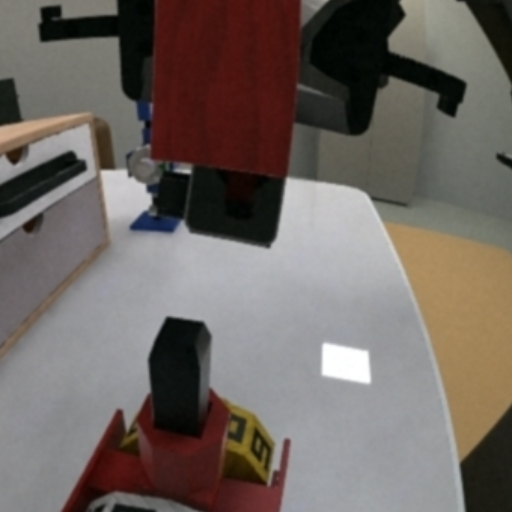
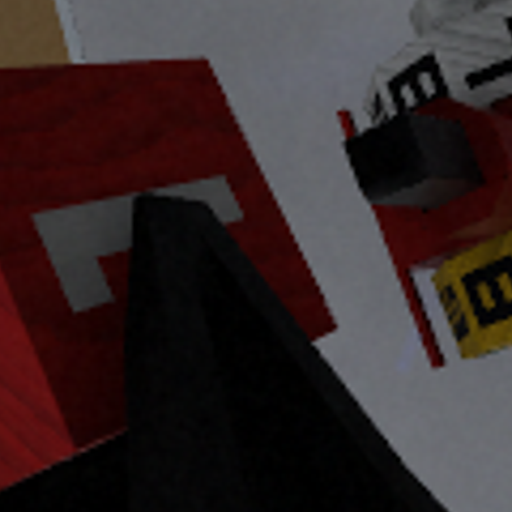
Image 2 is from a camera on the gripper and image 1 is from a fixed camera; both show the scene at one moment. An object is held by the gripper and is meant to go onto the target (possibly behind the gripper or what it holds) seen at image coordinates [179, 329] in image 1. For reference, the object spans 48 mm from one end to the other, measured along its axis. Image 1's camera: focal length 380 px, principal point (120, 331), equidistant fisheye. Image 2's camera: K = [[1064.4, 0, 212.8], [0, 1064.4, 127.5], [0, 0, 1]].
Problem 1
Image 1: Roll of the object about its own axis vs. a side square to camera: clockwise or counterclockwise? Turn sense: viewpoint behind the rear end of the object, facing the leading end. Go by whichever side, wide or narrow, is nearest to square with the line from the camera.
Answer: Clockwise

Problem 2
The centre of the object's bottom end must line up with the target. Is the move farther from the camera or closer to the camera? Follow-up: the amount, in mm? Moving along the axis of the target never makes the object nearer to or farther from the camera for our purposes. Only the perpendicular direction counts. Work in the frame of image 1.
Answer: Closer, 6 mm

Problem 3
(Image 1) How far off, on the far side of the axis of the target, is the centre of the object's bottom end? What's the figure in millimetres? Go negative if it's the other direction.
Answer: 6

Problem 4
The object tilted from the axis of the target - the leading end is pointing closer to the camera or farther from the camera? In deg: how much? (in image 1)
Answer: Closer, 7°

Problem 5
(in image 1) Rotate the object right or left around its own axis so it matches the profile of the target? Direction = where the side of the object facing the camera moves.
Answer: Left

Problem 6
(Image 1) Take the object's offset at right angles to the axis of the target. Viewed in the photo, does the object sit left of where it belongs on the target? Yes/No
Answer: No

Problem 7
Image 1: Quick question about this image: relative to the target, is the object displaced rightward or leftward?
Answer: It's displaced rightward.

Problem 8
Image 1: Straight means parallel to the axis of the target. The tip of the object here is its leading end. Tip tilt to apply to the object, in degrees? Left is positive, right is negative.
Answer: -7°

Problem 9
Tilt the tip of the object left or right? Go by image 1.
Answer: Right

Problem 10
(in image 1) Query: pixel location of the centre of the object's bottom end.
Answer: (228, 156)

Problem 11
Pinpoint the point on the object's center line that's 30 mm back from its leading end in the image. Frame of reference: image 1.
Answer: (237, 2)

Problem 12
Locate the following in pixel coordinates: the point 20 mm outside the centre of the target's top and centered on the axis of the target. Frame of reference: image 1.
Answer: (176, 246)

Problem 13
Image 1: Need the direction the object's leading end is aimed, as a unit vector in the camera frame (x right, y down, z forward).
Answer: [-0.02, 0.84, 0.54]

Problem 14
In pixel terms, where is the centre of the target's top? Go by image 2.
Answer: (374, 155)

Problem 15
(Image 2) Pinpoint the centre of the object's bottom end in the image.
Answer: (221, 218)

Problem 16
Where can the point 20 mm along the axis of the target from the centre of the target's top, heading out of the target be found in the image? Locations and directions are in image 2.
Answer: (312, 146)

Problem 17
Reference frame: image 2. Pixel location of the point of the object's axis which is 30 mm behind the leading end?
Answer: (66, 258)

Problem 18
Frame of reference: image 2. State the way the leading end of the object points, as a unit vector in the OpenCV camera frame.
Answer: [0.60, -0.08, 0.80]

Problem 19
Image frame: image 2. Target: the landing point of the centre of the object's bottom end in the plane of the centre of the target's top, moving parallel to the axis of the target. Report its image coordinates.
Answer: (346, 221)

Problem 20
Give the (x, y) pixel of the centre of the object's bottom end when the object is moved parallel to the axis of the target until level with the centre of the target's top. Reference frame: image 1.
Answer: (225, 314)

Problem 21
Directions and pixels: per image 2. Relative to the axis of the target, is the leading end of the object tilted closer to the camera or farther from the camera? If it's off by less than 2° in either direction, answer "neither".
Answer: neither
